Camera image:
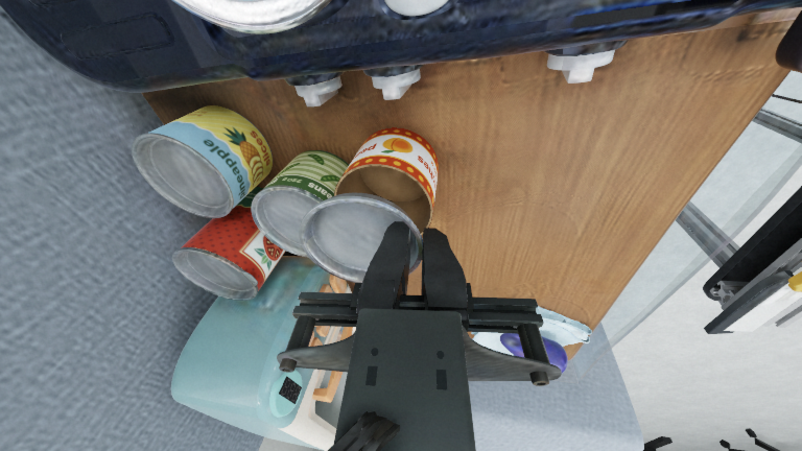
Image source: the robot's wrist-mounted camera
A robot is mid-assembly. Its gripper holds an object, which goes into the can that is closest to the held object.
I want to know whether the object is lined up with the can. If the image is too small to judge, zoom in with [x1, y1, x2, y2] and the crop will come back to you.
[250, 100, 470, 320]
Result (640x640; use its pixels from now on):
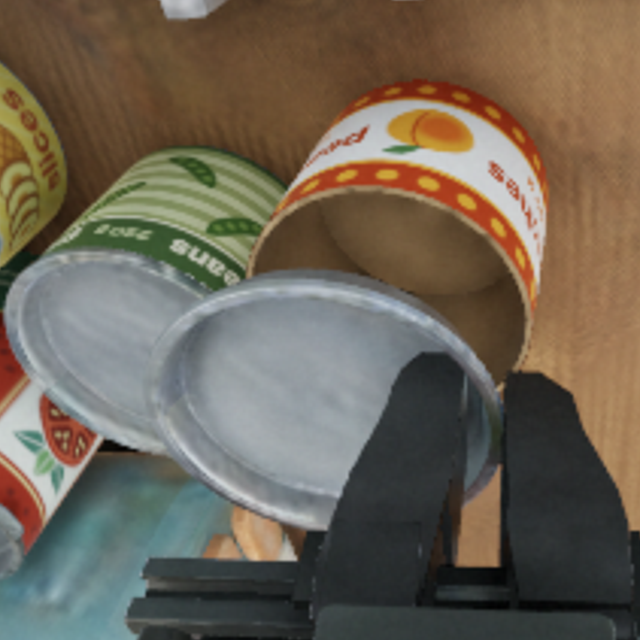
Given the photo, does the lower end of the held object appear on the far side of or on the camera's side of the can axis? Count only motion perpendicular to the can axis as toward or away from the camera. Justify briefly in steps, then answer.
Leading end at (333, 395), can at (386, 316)
Gap along the axis ≈ 30.3 mm
Pushed straight in, it lands at (371, 301)
Its miss has a component of 7.9 px towards the camera
Scale that way ≈ 3.4 px/mm
Offset = 7.9 / 3.4 = 2.3 mm
Answer: camera's side
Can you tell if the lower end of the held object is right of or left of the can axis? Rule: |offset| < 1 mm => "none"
left
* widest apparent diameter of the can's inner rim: 282 px
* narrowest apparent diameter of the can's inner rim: 214 px
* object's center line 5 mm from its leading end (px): (328, 414)
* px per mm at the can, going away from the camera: 3.4
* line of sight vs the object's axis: 47°
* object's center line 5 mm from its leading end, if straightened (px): (326, 413)
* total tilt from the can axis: 5°
